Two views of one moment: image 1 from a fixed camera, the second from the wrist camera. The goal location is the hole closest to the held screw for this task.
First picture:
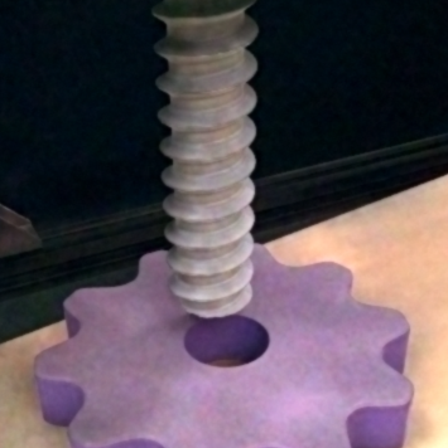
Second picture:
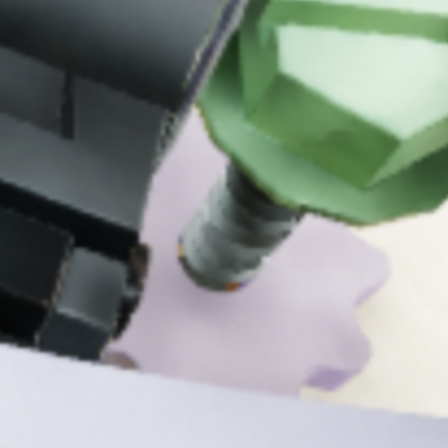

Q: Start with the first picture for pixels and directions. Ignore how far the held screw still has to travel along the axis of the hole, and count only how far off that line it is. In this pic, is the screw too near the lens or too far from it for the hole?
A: Too far
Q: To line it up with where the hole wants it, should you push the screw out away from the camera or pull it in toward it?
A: Pull in
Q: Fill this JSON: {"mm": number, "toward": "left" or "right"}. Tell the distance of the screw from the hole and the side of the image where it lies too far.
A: {"mm": 1.6, "toward": "left"}
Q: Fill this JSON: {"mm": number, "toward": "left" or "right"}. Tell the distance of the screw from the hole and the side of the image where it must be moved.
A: {"mm": 1.6, "toward": "right"}
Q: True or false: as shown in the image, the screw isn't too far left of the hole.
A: False
